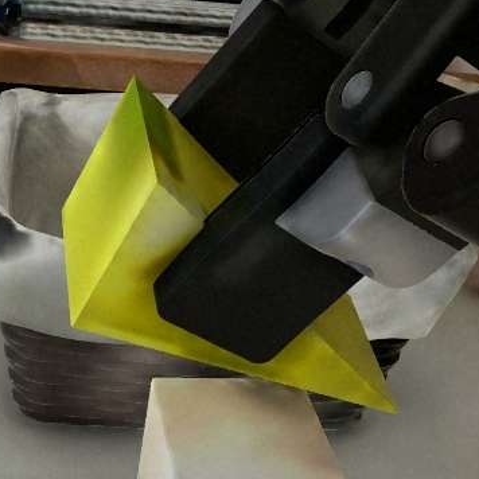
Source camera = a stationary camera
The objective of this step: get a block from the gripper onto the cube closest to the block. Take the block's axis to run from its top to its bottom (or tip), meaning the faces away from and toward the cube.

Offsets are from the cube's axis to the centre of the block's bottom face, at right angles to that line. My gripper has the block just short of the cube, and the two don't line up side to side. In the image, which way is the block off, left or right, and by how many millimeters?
Left, 6.9 mm

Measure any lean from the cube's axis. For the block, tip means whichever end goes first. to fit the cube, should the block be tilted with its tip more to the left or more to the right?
right

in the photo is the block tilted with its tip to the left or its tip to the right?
left

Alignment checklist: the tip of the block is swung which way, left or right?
left

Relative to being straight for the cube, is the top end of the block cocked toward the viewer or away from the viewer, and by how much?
Toward the viewer, 2°

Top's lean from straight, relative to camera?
2° toward the camera.

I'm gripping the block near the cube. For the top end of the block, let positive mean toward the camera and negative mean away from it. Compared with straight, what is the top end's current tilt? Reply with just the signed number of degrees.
2

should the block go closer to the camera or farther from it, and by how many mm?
closer to the camera, 8.8 mm

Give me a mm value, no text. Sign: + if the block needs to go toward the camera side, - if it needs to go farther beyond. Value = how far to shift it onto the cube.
8.8

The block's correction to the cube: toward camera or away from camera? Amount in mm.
Toward camera, 8.8 mm.
